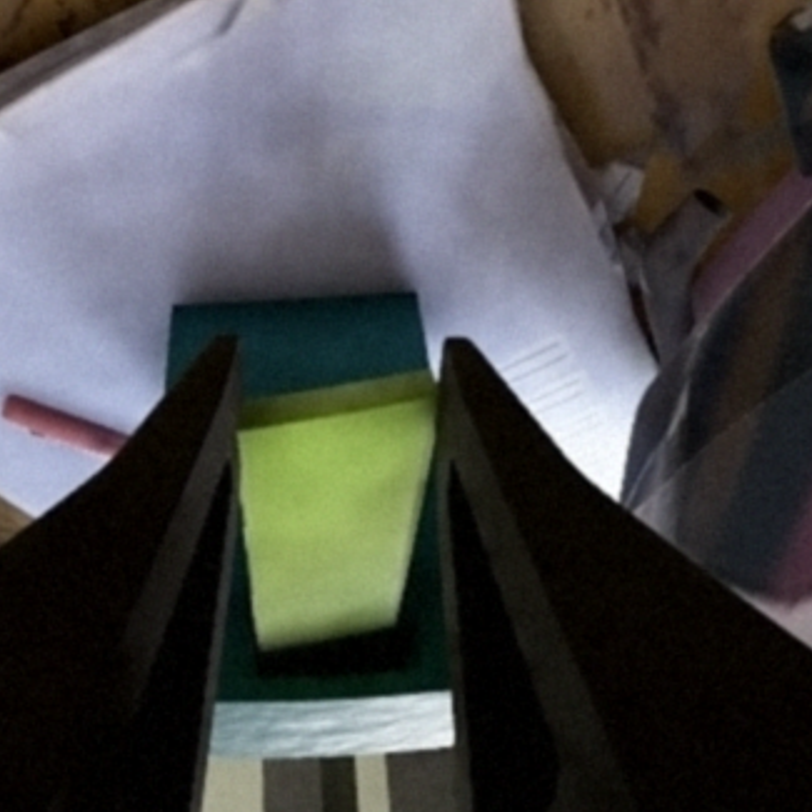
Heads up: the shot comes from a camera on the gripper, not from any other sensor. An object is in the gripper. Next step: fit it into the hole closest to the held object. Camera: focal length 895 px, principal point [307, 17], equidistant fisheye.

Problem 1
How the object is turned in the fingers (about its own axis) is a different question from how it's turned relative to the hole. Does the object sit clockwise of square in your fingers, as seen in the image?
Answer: No
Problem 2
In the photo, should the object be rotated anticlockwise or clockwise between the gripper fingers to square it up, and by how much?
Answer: It should be rotated 14° clockwise between the fingers.
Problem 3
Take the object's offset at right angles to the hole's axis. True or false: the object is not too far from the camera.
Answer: False
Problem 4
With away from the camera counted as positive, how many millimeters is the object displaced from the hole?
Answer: 4.4 mm
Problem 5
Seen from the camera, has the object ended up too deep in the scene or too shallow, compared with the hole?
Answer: Too deep
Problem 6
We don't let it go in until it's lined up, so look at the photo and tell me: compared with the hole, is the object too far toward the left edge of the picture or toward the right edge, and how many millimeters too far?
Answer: Toward the left edge, 1.9 mm
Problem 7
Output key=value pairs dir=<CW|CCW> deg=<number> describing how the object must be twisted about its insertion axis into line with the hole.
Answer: dir=CW deg=10
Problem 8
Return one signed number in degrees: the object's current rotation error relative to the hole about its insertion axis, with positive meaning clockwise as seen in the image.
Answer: -10
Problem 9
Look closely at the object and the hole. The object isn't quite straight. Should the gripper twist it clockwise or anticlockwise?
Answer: clockwise
